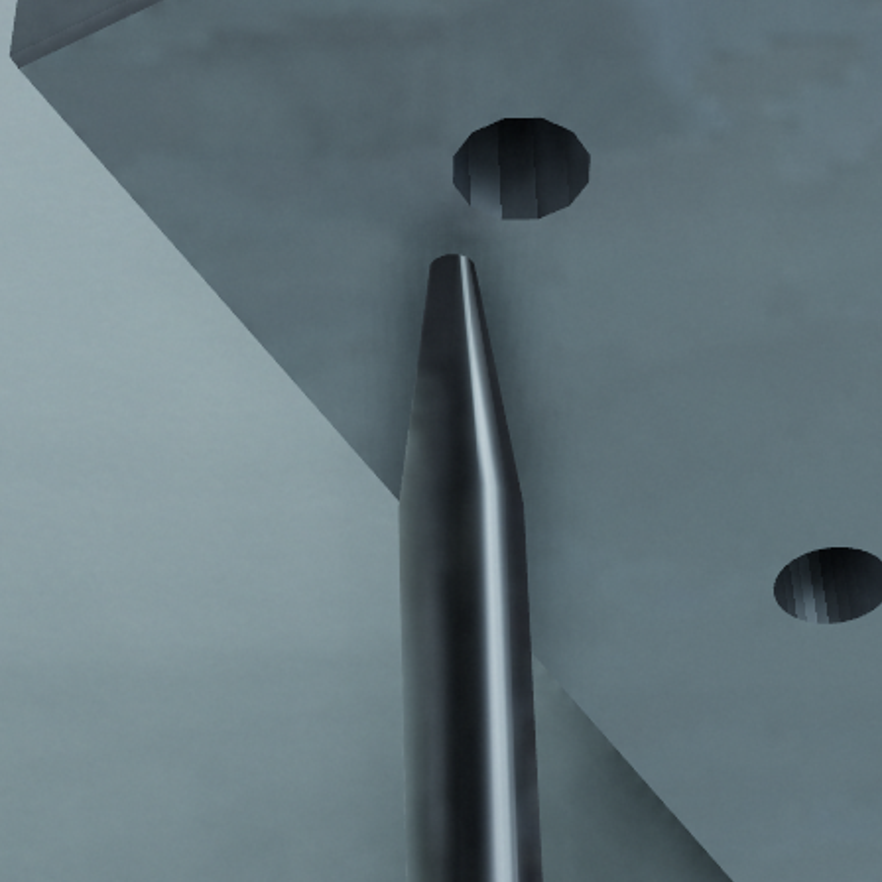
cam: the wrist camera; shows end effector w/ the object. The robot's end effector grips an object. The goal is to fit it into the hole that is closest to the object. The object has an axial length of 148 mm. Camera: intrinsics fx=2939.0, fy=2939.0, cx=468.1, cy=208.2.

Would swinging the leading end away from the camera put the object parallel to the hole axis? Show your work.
If it were straight, the object would be seen about 44° from end-on
It's seen about 55° from end-on
Its tail end leans 55 - 44 = 11° away from the camera, so its leading end points toward the camera
Answer: yes

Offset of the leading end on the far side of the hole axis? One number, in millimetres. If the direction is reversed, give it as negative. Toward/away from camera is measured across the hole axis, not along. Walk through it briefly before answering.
Leading end at [452, 267], hole at [521, 169]
Gap along the axis ≈ 1.4 mm
Pushed straight in, it lands at [451, 243]
Its miss has a component of 70.8 px away from the camera
Scale that way ≈ 18.75 px/mm
Offset = 70.8 / 18.75 = 3.8 mm
Answer: 3.8

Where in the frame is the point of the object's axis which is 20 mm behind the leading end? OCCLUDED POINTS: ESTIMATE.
[468, 729]

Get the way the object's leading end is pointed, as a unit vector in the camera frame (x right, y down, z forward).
[-0.03, -0.80, 0.59]

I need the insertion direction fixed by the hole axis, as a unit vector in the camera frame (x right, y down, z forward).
[-0.03, -0.68, 0.74]

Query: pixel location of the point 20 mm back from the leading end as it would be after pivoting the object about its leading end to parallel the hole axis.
[464, 670]

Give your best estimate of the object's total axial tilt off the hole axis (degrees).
11°
